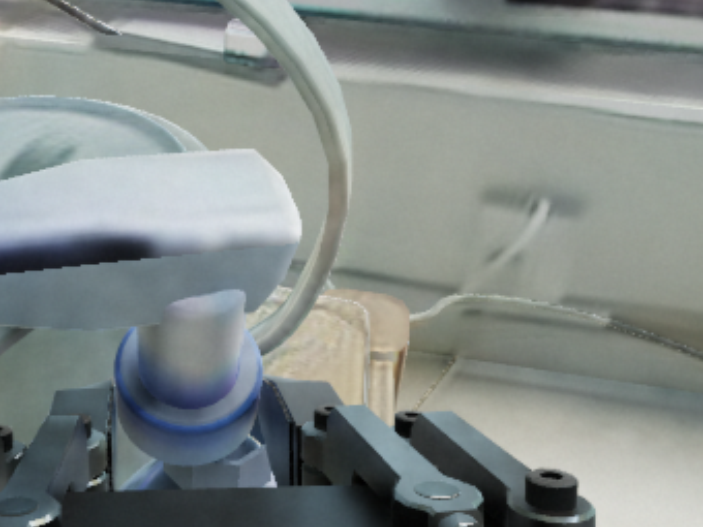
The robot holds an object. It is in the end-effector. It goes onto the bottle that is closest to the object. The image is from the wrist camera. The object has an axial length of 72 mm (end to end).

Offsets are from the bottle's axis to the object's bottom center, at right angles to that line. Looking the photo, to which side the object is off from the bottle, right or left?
Left
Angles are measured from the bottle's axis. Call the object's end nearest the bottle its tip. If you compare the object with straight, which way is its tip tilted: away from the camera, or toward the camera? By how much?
Away from the camera, 17.4 degrees
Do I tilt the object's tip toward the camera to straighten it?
Yes.
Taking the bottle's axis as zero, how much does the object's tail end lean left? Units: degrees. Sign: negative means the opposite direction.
-1.0
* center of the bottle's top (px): (220, 422)
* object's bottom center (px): (186, 399)
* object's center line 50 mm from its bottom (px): (193, 270)
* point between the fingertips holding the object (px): (185, 386)
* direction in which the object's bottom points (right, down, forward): [-0.02, 0.63, 0.77]
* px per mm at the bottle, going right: 4.3
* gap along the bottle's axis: 0.7 cm
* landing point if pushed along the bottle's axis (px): (186, 421)
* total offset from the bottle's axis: 0.8 cm
